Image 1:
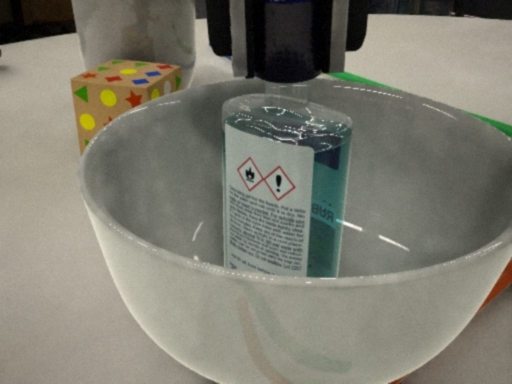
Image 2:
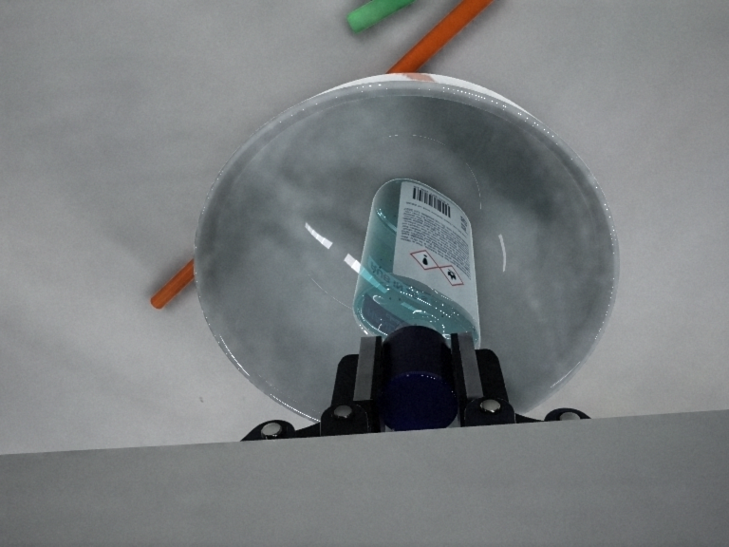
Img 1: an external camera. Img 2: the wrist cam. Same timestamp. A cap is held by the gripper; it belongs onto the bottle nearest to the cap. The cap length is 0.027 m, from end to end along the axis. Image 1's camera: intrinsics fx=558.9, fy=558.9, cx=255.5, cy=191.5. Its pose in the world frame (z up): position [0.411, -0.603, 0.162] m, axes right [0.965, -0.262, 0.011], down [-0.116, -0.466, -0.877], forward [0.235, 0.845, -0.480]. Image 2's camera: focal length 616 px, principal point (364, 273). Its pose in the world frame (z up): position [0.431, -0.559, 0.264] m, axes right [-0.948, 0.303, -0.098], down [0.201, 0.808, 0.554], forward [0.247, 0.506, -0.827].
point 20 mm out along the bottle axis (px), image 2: (415, 375)
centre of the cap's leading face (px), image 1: (287, 69)
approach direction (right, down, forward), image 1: [-0.01, 0.88, 0.48]
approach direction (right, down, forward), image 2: [0.10, -0.55, 0.83]
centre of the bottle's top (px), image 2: (416, 336)
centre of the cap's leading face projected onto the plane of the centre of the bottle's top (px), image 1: (286, 103)
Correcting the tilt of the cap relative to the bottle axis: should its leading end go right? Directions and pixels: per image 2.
yes
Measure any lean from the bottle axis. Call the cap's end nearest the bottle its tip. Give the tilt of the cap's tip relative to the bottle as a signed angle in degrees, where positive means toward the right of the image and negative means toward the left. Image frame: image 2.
-3°
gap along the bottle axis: 11.9 mm
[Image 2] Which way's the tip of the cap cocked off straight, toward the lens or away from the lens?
Away
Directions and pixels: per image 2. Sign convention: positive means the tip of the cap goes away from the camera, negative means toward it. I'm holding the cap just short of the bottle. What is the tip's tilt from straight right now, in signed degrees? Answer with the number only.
6
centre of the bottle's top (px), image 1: (285, 101)
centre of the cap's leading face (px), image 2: (415, 355)
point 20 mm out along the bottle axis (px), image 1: (288, 43)
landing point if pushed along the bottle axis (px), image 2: (416, 332)
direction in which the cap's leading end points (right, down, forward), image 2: [0.04, -0.47, 0.88]
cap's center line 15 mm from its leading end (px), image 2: (416, 383)
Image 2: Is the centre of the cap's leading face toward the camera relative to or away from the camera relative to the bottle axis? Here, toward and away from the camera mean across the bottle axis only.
toward
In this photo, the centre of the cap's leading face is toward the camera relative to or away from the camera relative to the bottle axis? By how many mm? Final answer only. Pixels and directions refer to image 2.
1.8 mm toward
